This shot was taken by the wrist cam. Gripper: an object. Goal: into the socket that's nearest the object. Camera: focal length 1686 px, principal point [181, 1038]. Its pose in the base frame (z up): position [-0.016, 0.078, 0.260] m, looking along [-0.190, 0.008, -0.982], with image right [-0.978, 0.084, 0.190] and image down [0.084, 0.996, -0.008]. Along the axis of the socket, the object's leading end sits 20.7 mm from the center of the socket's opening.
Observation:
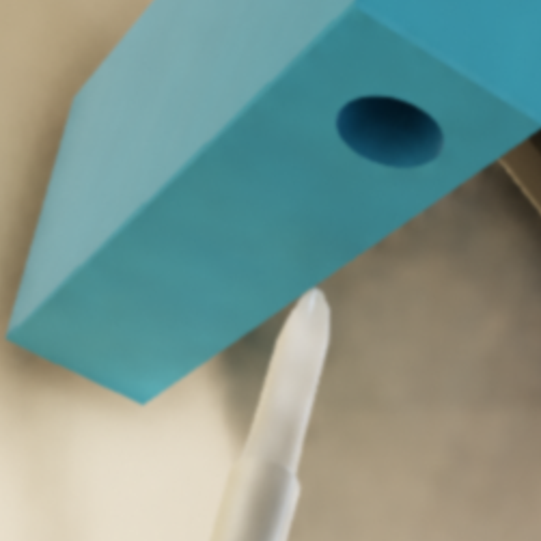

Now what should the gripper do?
Swing the object's back end 8° away from the viewer, pivoting on its leading end. Move the object 3.0 mm to the right and 3.2 mm away from the viewer. Then slide it straight in.

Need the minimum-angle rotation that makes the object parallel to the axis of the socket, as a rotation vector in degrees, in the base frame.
[-7, 3, 1]

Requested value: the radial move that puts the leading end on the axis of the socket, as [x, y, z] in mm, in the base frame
[-3.3, 1.2, -2.7]

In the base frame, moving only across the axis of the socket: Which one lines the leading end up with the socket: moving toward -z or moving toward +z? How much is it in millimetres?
2.7 mm -z
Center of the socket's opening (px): [389, 132]
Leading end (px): [316, 291]
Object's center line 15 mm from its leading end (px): [281, 417]
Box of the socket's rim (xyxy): [336, 95, 443, 167]
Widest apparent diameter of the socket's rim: 110 px
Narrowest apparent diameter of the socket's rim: 67 px
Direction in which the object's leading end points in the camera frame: [0.25, -0.95, 0.20]
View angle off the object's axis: 55°
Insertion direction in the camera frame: [0.26, -0.96, 0.06]
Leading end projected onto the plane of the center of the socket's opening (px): [367, 106]
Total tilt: 8°
